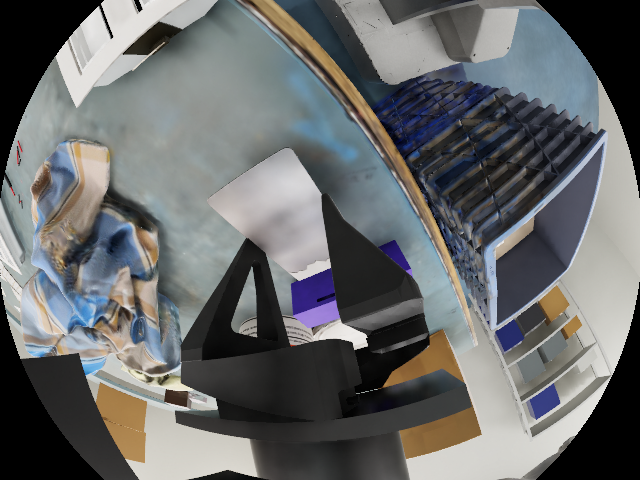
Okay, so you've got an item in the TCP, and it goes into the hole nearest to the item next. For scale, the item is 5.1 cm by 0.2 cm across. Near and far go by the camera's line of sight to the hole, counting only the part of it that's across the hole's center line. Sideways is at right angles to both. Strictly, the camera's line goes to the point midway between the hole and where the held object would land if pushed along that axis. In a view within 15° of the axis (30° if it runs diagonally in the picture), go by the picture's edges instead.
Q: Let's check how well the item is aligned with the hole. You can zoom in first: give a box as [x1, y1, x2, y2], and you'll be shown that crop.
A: [190, 110, 440, 360]
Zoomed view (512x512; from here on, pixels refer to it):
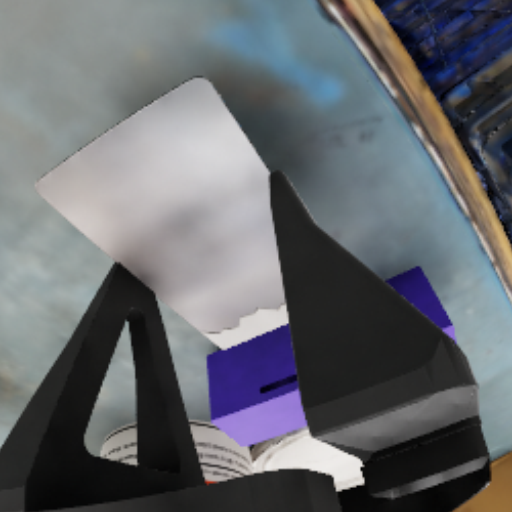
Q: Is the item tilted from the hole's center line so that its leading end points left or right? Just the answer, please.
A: right
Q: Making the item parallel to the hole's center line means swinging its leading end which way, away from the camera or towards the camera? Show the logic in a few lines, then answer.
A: If it were straight, the item would be seen about 44° from end-on
It's seen about 38° from end-on
Its tail end leans 44 - 38 = 6° towards the camera, so its leading end points away from the camera
So: towards
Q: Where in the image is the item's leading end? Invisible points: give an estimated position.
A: (282, 323)
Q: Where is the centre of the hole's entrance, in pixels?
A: (316, 369)
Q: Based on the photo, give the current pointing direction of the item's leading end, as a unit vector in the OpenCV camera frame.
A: [0.44, 0.54, 0.71]
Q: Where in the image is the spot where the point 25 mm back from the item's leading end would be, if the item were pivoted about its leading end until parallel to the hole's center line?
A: (252, 279)
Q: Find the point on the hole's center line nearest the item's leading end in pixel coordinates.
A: (283, 322)
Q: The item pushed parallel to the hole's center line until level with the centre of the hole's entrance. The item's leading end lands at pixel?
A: (315, 370)
